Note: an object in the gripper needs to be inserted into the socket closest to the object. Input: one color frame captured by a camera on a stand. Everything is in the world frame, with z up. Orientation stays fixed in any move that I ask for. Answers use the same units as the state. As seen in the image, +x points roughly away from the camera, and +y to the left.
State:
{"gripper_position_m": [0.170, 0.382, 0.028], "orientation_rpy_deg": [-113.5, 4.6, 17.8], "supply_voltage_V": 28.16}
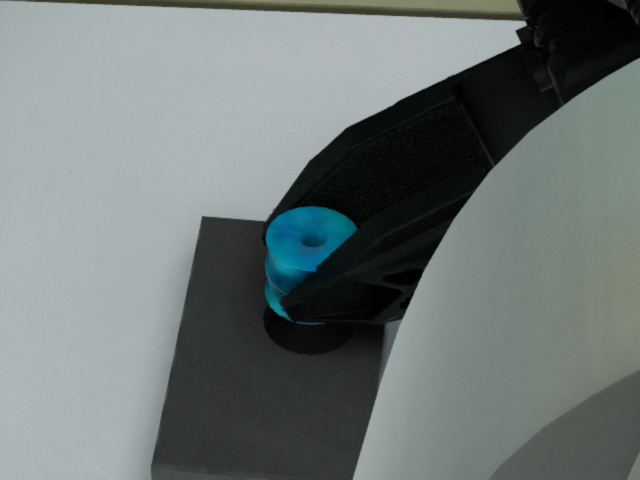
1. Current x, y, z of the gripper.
[0.170, 0.382, 0.028]
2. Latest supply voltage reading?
28.16 V
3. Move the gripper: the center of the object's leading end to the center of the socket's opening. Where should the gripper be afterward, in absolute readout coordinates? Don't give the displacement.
[0.170, 0.382, 0.019]
